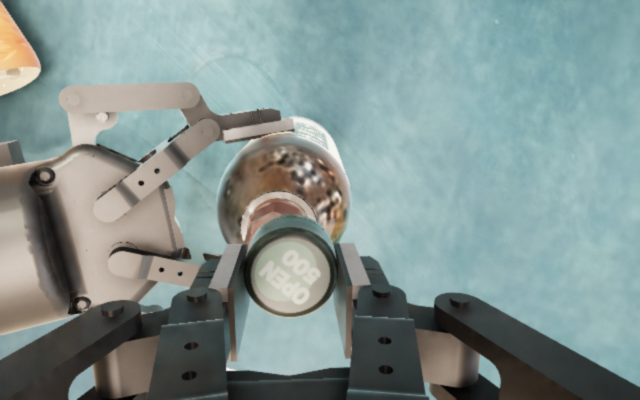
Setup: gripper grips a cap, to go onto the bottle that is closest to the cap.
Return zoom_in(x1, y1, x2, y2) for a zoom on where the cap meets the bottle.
zoom_in(230, 200, 380, 350)
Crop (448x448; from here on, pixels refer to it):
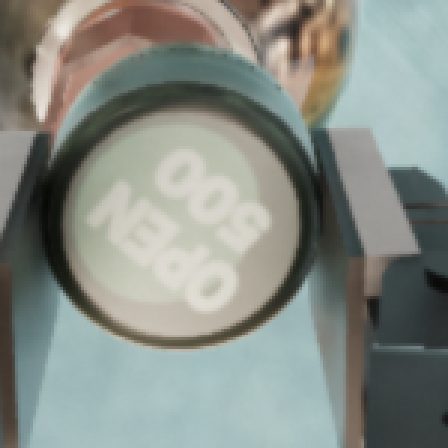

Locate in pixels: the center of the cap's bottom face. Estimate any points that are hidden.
x=183, y=165

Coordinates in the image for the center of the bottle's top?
x=138, y=128

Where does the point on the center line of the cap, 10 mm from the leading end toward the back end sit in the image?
x=183, y=195

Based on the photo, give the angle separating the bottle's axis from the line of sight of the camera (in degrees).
20

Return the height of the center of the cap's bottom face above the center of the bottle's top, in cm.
1.3

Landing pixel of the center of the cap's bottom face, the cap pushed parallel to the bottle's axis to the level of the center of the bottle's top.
x=187, y=128

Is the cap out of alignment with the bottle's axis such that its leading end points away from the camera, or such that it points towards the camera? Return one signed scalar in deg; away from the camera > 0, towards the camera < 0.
2

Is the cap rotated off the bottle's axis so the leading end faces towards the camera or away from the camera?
Away
